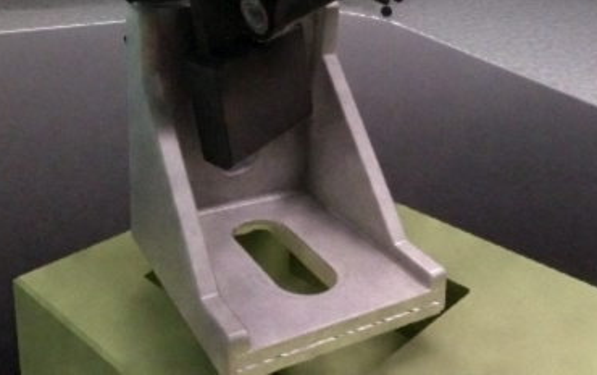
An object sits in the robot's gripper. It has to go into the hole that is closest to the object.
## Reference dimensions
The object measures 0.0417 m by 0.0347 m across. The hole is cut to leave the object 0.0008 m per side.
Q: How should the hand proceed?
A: Roll the object 16° counterclockwise, as seen from its rear end. Shift the object 4.4 mm right and 5.7 mm farther from the camera. Then slide it straight in.
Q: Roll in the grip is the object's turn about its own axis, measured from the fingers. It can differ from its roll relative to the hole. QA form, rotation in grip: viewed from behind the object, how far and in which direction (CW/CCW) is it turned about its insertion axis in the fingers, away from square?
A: 16° CW
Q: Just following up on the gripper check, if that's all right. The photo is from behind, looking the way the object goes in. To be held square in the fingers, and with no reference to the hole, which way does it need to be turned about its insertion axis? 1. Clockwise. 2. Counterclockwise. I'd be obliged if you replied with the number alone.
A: 2
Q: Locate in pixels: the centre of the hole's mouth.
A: (301, 281)
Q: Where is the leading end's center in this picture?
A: (273, 282)
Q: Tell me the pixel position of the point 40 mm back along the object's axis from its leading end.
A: (287, 33)
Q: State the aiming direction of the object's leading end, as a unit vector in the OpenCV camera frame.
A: [-0.06, 0.96, 0.26]
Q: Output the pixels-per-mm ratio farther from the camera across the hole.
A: 3.5
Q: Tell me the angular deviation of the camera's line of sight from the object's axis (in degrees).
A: 57°
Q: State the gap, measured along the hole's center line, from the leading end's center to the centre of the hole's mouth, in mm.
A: 3.4 mm
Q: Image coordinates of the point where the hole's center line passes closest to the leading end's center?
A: (302, 262)
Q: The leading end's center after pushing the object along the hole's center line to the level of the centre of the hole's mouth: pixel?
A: (273, 301)
